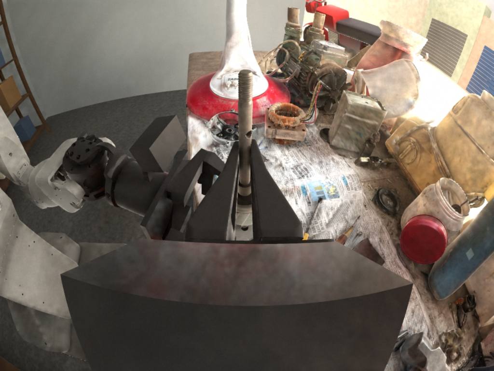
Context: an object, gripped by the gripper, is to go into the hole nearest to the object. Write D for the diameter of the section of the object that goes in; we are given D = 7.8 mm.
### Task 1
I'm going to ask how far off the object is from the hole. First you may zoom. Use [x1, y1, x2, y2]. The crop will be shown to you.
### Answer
[190, 170, 290, 270]
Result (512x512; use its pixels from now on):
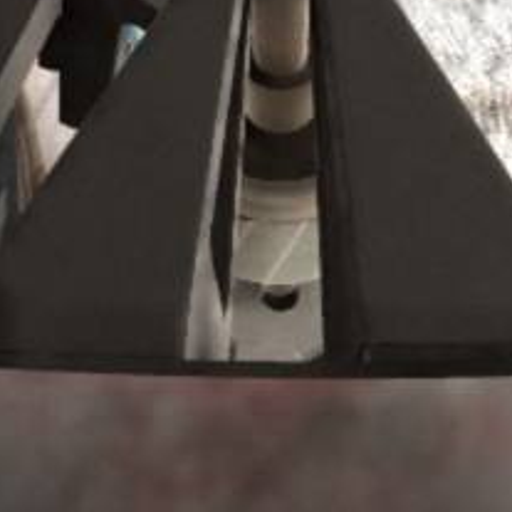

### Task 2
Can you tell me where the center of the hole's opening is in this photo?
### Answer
(280, 294)

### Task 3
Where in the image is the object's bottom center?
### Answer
(279, 279)

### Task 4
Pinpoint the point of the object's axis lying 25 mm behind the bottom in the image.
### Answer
(279, 222)

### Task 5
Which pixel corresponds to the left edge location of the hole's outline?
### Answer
(261, 293)

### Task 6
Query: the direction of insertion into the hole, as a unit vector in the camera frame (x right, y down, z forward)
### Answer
[-0.04, 0.62, 0.78]

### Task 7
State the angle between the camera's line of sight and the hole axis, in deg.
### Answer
27°

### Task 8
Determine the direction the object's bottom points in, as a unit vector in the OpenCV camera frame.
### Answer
[-0.01, 0.60, 0.80]

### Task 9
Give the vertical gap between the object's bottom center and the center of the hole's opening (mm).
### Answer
3.1 mm

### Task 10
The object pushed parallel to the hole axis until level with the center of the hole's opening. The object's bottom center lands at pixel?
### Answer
(278, 286)

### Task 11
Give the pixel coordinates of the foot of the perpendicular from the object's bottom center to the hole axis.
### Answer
(280, 287)

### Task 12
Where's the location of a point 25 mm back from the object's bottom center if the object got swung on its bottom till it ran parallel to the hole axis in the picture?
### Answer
(282, 220)

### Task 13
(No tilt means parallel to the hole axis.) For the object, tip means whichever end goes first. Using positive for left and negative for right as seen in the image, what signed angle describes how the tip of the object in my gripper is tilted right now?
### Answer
-2°

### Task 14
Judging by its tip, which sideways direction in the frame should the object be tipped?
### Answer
Left

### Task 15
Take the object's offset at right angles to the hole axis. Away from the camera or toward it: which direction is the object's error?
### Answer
Away from the camera.

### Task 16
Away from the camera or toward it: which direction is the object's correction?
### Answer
Toward the camera.
